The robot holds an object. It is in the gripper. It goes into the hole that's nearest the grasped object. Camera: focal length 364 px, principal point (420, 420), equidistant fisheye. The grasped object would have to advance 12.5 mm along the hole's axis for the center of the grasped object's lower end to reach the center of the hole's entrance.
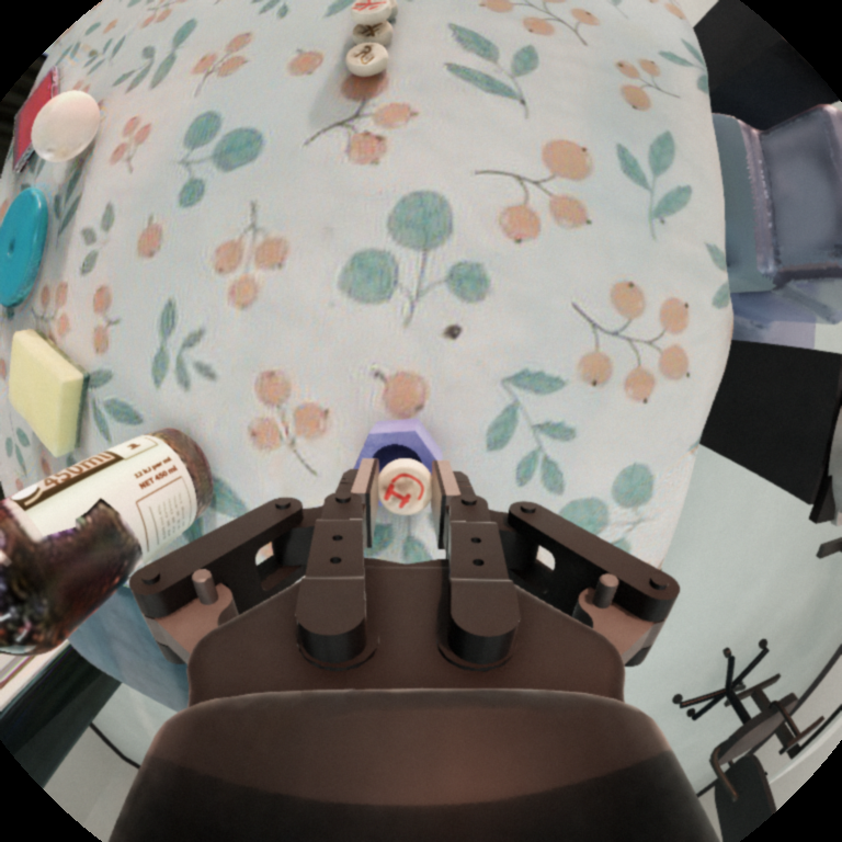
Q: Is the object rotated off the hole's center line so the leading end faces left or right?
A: left
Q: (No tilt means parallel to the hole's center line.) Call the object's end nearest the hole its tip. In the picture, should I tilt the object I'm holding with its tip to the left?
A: No
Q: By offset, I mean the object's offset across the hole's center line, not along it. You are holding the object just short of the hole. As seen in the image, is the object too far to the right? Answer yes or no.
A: Yes
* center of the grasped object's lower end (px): (405, 482)
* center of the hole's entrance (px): (396, 470)
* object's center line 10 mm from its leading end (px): (405, 491)
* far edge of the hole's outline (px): (390, 493)
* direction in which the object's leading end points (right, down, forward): [-0.03, -0.24, 0.97]
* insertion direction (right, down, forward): [0.05, -0.24, 0.97]
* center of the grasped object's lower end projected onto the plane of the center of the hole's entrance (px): (407, 471)
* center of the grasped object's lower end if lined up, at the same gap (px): (393, 480)
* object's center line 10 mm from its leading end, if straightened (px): (403, 491)
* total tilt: 5 deg
